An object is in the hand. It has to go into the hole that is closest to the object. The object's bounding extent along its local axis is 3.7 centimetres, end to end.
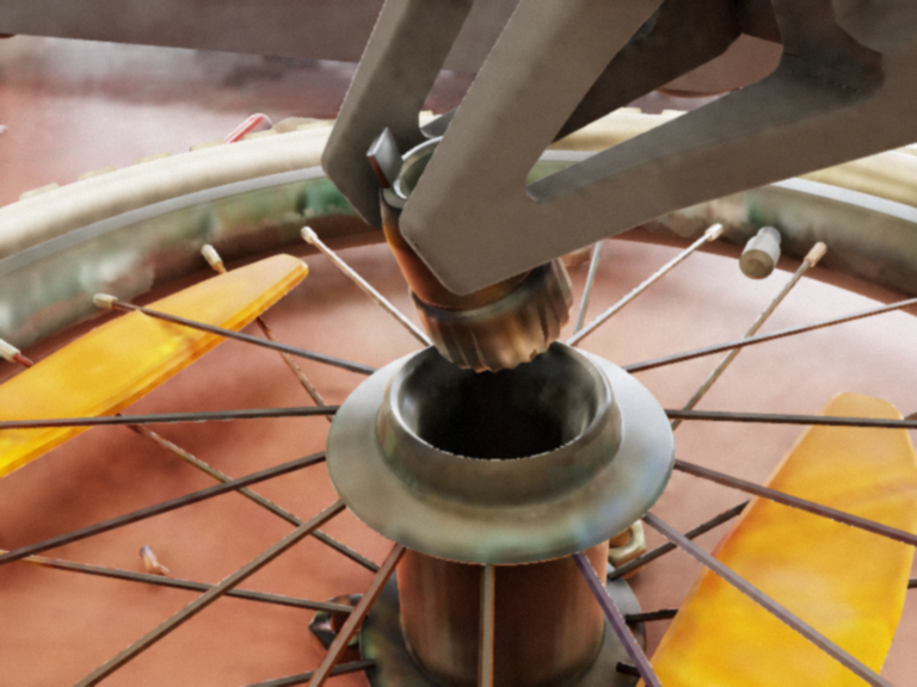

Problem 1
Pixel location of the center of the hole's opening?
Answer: (497, 389)

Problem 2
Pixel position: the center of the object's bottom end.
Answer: (505, 321)

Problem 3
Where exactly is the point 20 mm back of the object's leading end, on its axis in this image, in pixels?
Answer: (463, 229)

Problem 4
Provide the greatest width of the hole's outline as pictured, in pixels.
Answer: 205 px

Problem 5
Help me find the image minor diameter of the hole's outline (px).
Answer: 123 px

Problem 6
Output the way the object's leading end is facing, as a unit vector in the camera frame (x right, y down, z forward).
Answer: [0.34, 0.65, 0.68]

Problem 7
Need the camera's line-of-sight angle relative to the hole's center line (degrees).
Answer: 54°

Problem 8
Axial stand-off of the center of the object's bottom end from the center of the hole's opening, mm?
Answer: 12.5 mm

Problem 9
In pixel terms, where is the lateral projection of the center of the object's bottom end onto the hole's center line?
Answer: (496, 326)

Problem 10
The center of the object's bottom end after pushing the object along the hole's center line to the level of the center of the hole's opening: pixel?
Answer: (506, 385)

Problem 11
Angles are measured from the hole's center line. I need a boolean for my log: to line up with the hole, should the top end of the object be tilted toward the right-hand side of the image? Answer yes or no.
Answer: yes

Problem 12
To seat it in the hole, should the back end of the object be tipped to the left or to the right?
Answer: right

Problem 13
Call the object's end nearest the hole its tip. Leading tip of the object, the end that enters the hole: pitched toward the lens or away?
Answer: Away

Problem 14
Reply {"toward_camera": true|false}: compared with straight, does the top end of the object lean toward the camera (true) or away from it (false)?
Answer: {"toward_camera": true}

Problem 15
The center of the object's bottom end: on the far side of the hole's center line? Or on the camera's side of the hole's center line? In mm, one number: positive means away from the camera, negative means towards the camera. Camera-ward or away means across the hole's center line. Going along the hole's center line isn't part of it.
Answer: 1.3

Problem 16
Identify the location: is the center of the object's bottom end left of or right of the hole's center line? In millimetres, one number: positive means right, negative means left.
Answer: 1.4

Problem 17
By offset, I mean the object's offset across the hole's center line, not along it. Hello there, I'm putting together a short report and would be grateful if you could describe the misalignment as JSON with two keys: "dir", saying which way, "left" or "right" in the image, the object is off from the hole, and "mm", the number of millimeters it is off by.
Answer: {"dir": "right", "mm": 1.4}
